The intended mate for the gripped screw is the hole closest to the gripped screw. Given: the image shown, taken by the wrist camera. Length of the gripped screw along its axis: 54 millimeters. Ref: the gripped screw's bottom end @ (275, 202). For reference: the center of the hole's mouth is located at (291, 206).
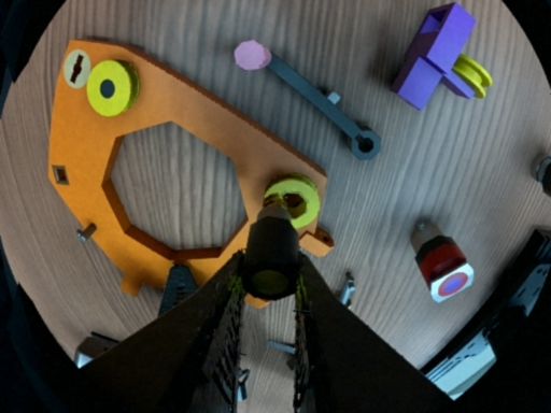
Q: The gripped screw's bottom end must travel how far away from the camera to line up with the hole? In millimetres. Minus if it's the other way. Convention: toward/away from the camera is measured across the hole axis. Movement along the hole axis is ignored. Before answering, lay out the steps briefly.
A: Leading end at (275, 202), hole at (291, 206)
Gap along the axis ≈ 18.0 mm
Pushed straight in, it lands at (276, 185)
Its miss has a component of 19.7 px closer to the camera
Scale that way ≈ 1.5 px/mm
Offset = 19.7 / 1.5 = 13.1 mm
So: 13.1
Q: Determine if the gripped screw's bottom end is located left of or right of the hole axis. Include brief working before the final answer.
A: Leading end at (275, 202), hole at (291, 206)
Gap along the axis ≈ 18.0 mm
Pushed straight in, it lands at (276, 185)
Its miss has a component of 15.3 px left
Scale that way ≈ 1.73 px/mm
Offset = 15.3 / 1.73 = 8.8 mm
So: left
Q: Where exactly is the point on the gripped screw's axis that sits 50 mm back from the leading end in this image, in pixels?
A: (270, 275)
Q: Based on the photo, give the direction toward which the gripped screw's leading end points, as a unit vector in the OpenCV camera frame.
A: [0.03, -0.54, 0.84]
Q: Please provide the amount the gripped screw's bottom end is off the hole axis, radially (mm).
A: 15.8 mm
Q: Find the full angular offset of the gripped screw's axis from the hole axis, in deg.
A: 1°
